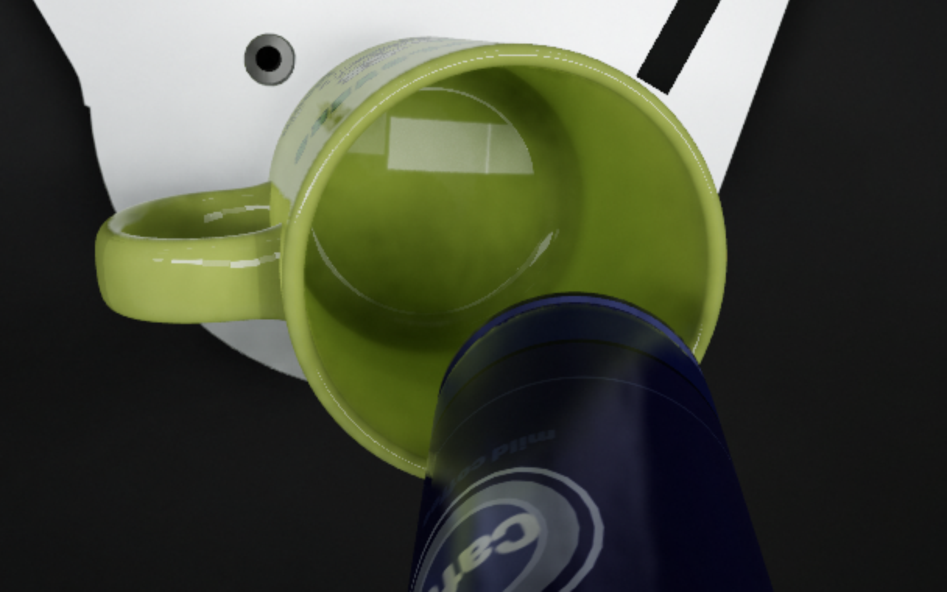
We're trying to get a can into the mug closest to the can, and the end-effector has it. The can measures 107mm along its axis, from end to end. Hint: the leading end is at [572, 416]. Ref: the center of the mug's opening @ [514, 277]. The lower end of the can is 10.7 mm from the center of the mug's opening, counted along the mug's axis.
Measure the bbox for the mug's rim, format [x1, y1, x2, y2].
[303, 65, 713, 474]
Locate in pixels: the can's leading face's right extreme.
[709, 423]
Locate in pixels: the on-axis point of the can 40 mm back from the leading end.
[582, 540]
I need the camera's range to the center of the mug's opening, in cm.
22.3 cm
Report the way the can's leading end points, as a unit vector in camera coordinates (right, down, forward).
[0.04, -0.37, 0.93]
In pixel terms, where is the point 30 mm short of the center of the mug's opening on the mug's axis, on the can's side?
[558, 318]
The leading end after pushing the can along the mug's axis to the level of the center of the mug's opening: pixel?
[556, 398]
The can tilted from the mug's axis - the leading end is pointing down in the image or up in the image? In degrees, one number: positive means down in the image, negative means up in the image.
-8
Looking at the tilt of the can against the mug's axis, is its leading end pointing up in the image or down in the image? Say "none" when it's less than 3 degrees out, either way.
Up
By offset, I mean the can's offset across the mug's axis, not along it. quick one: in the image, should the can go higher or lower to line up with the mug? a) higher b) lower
a
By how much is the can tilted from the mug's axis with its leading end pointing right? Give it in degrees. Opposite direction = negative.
+14
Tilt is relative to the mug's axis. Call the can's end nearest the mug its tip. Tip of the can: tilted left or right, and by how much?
Right by 14°
